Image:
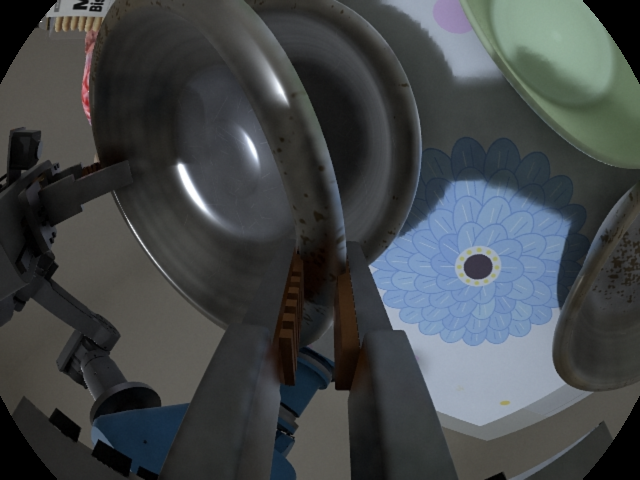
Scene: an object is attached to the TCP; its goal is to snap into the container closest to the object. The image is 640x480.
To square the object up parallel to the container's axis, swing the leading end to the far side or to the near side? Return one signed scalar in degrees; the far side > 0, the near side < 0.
+1
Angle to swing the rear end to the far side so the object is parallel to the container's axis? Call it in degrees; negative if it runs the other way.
-1
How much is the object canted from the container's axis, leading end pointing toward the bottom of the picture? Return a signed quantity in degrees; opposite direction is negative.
-4
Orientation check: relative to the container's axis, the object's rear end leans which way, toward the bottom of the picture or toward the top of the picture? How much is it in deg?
4° down
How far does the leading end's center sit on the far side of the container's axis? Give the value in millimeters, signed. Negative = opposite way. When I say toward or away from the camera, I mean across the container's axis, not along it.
+8
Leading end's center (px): [229, 160]
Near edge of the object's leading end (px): [298, 138]
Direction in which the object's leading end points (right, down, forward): [0.48, -0.55, 0.68]
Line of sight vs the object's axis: 53°
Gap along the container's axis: 8 mm
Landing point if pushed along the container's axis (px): [238, 156]
